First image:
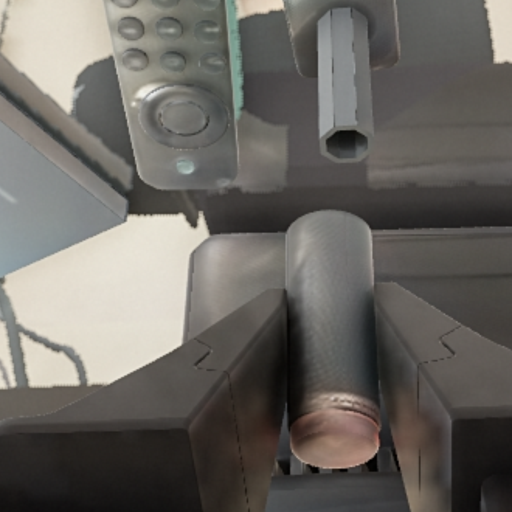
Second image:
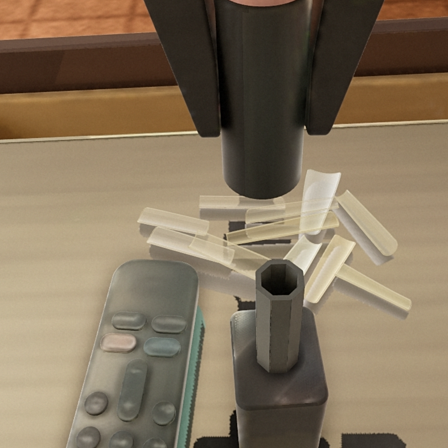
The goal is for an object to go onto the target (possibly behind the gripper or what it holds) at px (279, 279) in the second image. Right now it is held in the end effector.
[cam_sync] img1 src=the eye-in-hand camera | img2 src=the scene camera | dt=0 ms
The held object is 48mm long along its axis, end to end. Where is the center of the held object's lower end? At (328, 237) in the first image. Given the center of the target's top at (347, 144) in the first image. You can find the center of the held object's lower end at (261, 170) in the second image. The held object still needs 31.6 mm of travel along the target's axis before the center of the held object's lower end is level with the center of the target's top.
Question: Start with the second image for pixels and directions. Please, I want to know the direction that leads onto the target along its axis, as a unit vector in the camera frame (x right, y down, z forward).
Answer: [0.05, 0.68, 0.73]
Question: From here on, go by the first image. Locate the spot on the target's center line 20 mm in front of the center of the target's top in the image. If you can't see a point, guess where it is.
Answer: (349, 213)
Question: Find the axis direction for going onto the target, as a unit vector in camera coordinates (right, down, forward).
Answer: [0.04, -0.82, 0.58]
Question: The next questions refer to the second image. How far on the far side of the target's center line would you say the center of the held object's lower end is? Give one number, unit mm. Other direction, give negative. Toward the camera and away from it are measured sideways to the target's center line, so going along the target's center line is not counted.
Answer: 6.8
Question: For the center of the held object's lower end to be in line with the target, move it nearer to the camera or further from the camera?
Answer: Nearer
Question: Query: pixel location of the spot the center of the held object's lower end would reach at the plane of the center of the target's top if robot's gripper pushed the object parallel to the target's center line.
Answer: (261, 256)
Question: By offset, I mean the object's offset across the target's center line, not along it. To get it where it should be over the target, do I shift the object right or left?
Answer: right
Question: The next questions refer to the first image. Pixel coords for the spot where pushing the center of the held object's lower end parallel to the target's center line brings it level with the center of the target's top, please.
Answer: (326, 123)
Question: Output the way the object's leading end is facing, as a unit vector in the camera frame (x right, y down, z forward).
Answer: [0.04, -0.81, 0.59]
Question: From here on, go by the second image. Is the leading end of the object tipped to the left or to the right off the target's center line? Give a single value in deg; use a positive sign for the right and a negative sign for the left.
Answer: 0
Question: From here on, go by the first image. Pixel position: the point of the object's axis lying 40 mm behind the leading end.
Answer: (333, 414)
